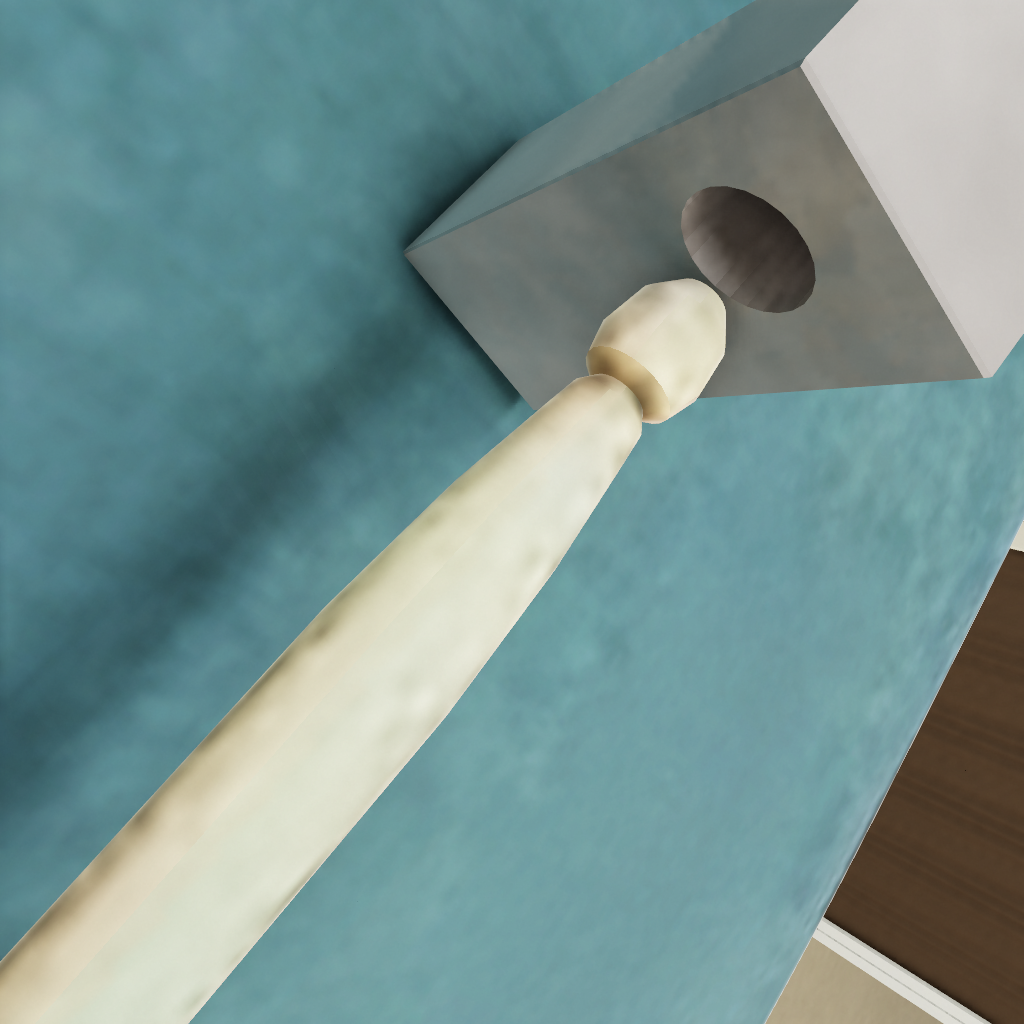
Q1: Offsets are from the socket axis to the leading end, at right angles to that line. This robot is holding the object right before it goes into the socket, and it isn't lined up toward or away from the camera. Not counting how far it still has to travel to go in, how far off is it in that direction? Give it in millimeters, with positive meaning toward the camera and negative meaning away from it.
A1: -8.7 mm
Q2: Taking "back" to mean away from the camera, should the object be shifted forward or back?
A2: forward
